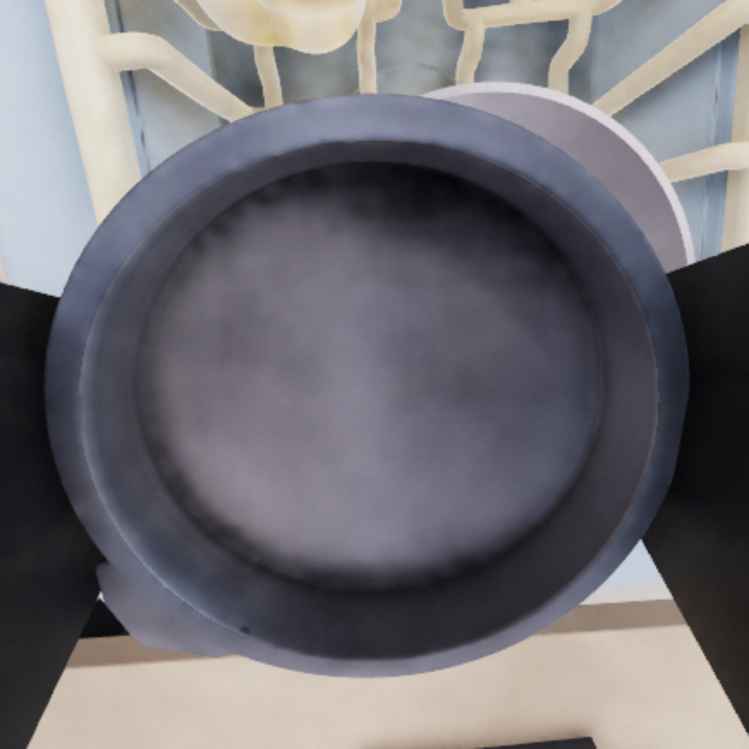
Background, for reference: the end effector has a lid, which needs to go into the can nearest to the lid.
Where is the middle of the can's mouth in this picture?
(485, 322)
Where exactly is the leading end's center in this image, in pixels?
(375, 408)
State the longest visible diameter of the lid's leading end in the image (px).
466 px
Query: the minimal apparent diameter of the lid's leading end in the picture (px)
430 px
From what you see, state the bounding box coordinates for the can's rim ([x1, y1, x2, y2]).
[278, 91, 687, 505]
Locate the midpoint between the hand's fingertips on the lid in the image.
(366, 345)
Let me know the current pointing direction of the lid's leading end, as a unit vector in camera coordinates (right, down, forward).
[-0.04, -0.36, 0.93]
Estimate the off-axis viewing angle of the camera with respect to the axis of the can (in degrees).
16°
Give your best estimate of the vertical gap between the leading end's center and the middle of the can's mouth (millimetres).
10.4 mm
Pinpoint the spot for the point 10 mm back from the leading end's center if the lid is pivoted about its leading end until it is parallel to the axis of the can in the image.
(377, 439)
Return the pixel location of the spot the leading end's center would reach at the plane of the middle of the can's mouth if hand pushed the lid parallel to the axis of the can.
(374, 386)
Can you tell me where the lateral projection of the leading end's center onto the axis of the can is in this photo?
(505, 335)
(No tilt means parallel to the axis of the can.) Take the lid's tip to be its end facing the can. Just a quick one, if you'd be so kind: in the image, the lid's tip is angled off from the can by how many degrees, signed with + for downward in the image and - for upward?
-5°
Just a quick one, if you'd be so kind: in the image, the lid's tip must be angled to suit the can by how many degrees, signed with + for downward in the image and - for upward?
+5°
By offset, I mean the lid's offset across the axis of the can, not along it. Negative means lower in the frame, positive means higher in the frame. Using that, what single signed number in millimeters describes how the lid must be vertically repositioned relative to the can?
+9.4 mm
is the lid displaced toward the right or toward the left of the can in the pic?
toward the left
